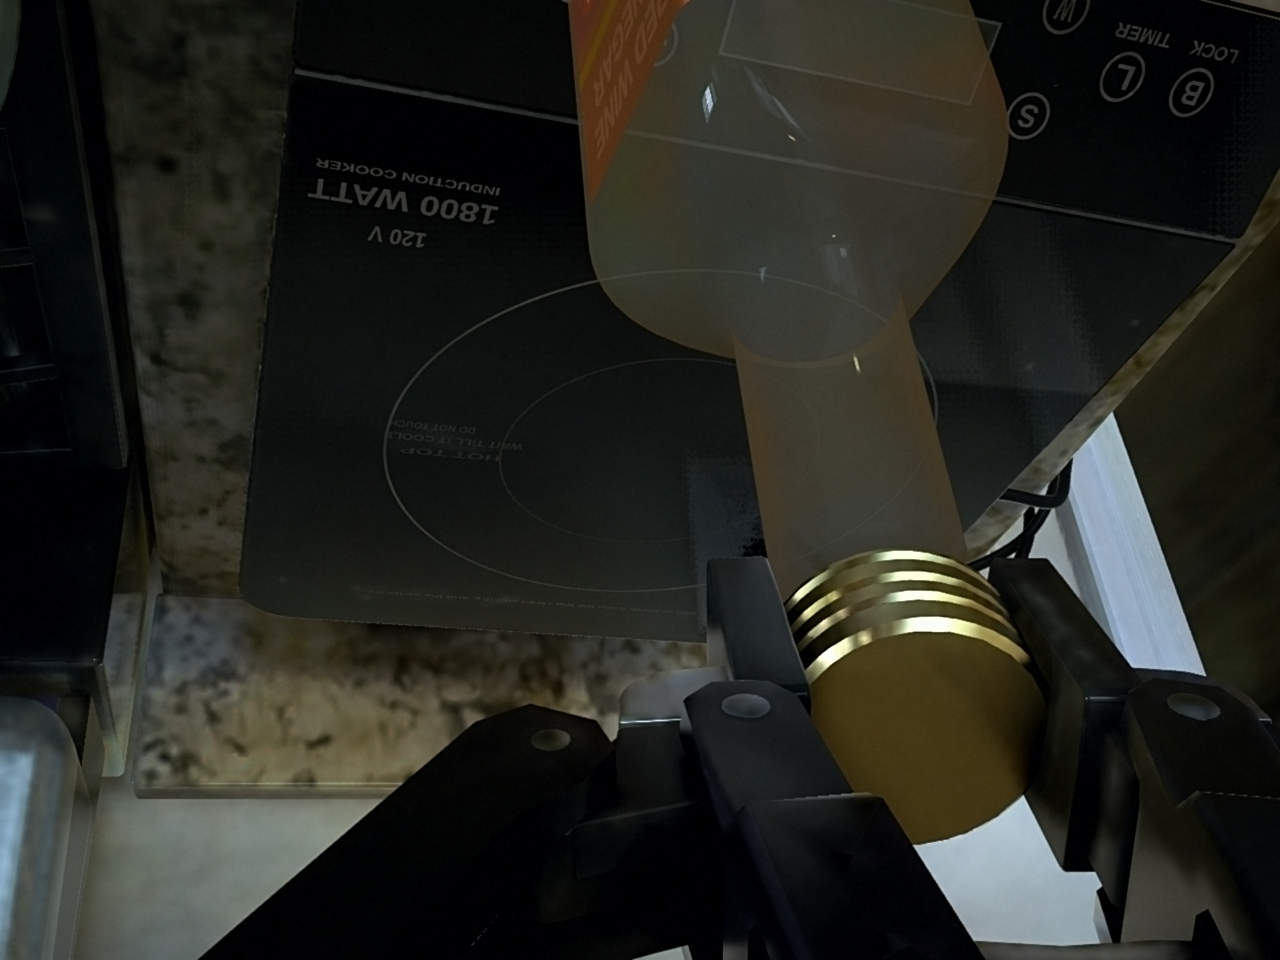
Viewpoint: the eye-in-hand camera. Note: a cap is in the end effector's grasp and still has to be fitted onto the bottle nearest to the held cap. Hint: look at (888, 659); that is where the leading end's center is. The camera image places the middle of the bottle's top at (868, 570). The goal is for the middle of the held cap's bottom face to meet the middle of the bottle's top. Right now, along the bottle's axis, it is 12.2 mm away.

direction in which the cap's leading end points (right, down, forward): [-0.02, -0.43, 0.90]
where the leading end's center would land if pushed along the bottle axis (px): (870, 571)
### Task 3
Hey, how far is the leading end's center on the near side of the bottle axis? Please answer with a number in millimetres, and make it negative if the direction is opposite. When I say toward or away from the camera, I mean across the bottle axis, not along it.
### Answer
-0.4
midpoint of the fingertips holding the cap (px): (871, 629)
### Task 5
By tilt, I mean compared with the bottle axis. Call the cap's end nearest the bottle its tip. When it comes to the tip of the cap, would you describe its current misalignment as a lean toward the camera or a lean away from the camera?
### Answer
Away
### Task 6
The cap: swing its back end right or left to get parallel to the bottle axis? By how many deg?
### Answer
4° left
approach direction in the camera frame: [-0.08, -0.83, 0.55]
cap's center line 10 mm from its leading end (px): (904, 707)
